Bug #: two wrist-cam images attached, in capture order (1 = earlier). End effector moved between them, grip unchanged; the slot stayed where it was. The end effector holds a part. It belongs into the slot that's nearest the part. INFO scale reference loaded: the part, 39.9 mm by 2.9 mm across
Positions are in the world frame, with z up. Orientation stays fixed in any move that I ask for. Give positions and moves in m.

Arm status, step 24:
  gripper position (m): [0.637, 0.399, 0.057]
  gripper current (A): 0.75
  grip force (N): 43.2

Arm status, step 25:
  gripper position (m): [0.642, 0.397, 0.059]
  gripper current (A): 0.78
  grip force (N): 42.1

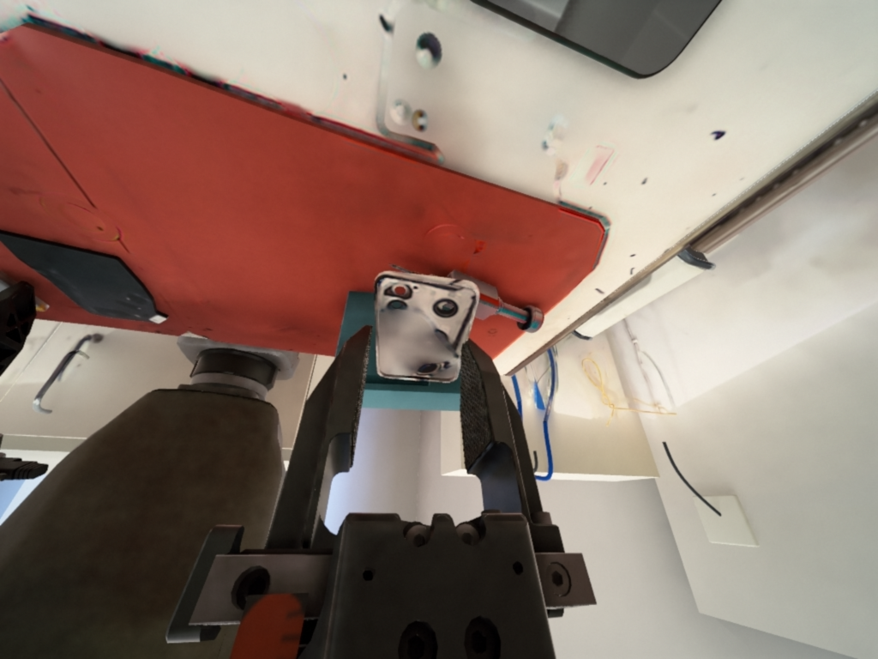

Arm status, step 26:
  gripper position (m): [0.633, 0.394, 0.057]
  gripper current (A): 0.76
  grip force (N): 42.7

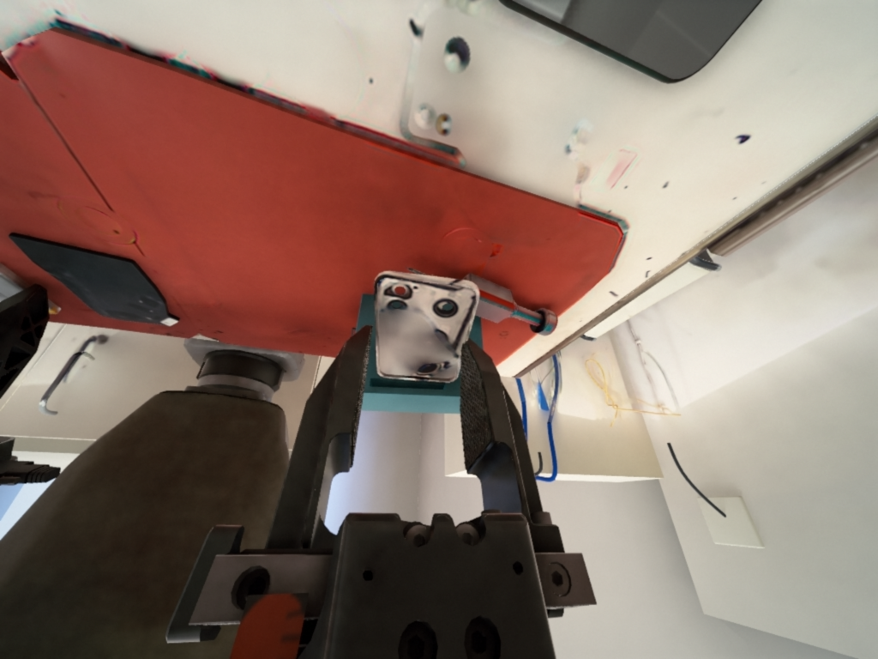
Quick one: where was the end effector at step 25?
[0.642, 0.397, 0.059]
